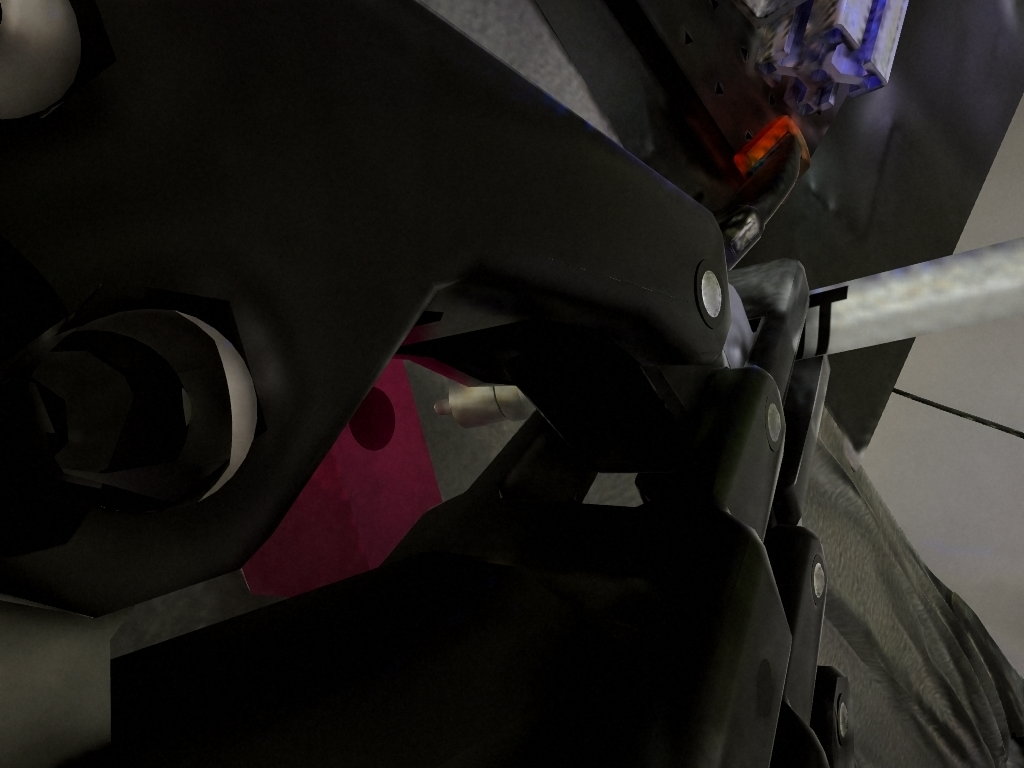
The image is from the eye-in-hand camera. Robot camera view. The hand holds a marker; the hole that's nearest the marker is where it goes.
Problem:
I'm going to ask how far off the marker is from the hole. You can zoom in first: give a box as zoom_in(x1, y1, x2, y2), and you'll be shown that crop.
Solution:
zoom_in(340, 290, 580, 530)
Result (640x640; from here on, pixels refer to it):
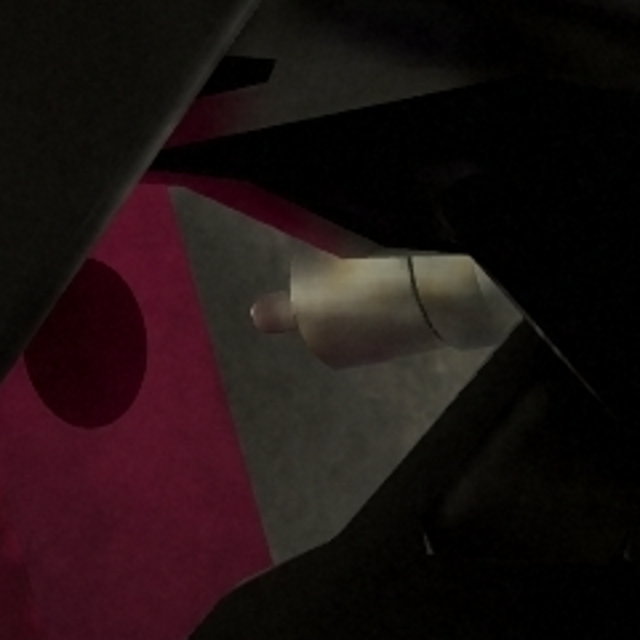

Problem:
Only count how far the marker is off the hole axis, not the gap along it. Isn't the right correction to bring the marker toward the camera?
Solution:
Yes

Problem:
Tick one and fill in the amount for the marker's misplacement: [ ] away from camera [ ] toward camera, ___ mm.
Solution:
Away from camera, 7.4 mm

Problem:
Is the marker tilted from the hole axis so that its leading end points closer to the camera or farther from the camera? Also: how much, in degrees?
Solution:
closer, 4 degrees

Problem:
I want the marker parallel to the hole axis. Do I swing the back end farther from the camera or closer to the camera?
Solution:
closer
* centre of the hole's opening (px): [87, 341]
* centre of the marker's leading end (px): [255, 317]
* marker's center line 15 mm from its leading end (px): [409, 282]
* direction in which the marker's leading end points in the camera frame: [-0.87, 0.20, 0.46]

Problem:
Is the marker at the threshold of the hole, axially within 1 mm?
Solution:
no
